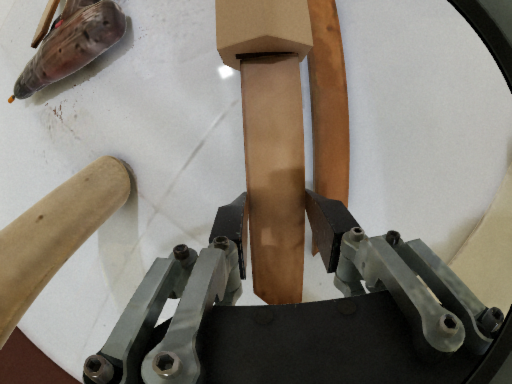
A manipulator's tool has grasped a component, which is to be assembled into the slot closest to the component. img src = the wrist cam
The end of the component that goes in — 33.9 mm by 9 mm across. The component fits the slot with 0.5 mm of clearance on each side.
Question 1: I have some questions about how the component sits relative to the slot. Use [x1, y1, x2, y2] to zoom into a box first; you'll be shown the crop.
[140, 10, 400, 270]
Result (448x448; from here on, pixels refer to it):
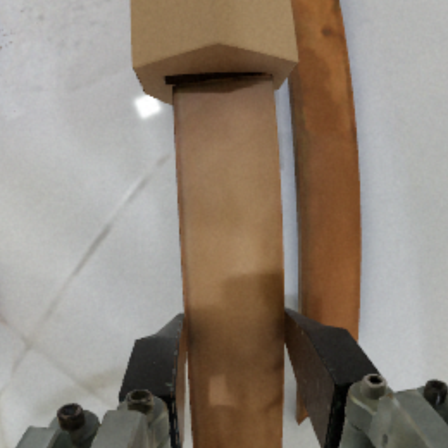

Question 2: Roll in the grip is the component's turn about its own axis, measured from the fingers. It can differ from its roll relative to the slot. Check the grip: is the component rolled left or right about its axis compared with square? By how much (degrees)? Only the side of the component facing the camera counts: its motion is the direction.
9° left

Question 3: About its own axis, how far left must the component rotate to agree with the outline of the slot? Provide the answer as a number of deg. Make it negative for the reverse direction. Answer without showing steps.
-9

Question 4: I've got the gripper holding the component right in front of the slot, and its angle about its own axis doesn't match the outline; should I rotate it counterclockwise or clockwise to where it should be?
Rotate it 9° clockwise.

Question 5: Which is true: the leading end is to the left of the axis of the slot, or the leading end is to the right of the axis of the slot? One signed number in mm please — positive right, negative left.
3

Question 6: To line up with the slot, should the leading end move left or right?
Left

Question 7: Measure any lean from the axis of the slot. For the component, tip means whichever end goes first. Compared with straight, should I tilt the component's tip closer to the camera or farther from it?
Closer to the camera.
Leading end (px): (223, 81)
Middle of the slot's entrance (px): (214, 77)
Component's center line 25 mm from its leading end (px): (227, 149)
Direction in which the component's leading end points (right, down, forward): [-0.05, -0.98, -0.21]
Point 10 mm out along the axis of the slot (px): (216, 103)
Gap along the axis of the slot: 2 mm
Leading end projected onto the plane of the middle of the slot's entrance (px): (222, 77)
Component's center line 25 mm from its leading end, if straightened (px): (228, 149)
